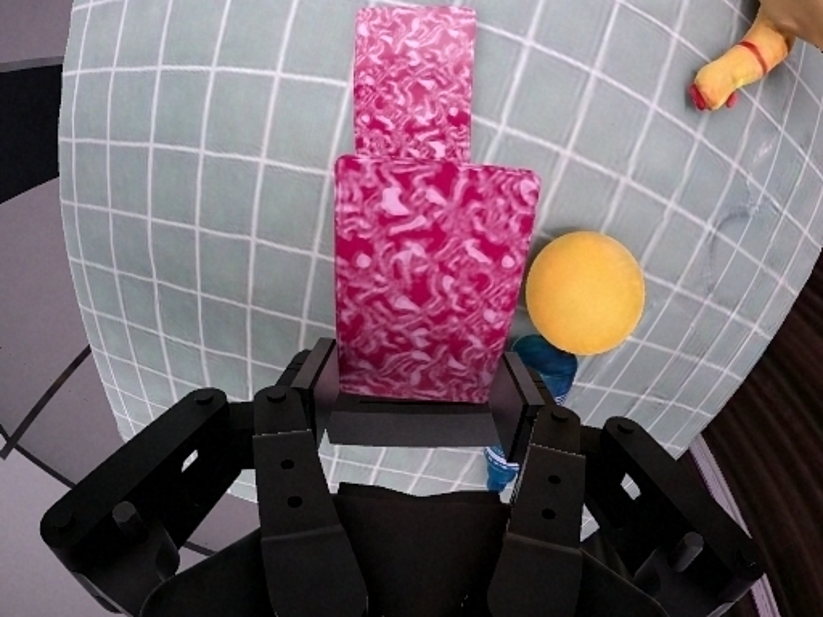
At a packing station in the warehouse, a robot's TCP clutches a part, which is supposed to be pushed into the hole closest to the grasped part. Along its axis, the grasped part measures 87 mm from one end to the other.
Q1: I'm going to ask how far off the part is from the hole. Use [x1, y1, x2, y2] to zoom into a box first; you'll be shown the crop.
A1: [210, 80, 660, 530]
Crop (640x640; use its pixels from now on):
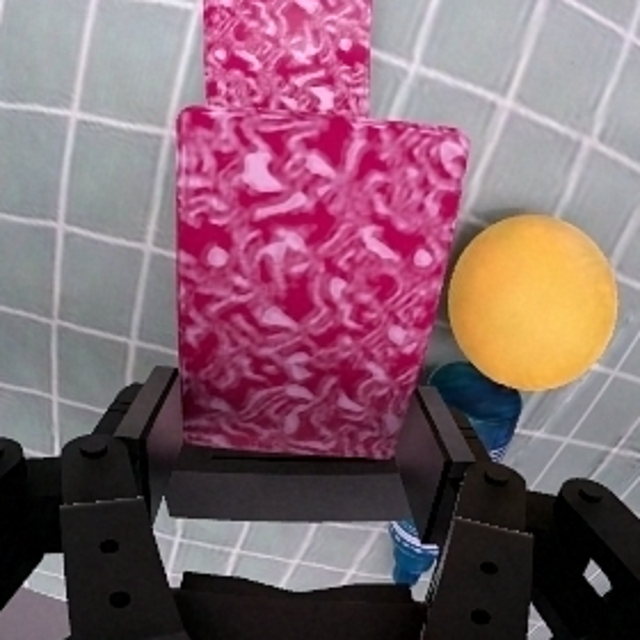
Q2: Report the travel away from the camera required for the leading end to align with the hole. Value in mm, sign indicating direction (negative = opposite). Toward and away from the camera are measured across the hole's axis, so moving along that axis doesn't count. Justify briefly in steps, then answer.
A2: Leading end at [289, 453], hole at [286, 458]
Gap along the axis ≈ 23.0 mm
Pushed straight in, it lands at [289, 506]
Its miss has a component of 48.0 px nearer to the camera
Scale that way ≈ 2.4 px/mm
Offset = 48.0 / 2.4 = 20.0 mm
Answer: 20.0
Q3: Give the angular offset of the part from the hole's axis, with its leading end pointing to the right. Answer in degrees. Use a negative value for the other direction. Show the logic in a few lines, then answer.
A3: Leading end at [289, 453]
50 mm back along its center line: [309, 287]
If it were straight, that would be at [289, 286]
The difference has a component of 19.8 px to the right
At about 4.74 px/mm, that's 19.8 / 4.74 = 4.2 mm
Its tail end leans asin(4.2 / 50) = 5° that way, so its leading end points to the left
Answer: -5
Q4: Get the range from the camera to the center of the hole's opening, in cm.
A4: 17.1 cm
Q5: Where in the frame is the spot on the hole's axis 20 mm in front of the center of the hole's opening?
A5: [286, 413]
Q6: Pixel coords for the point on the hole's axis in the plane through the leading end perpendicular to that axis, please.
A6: [286, 405]
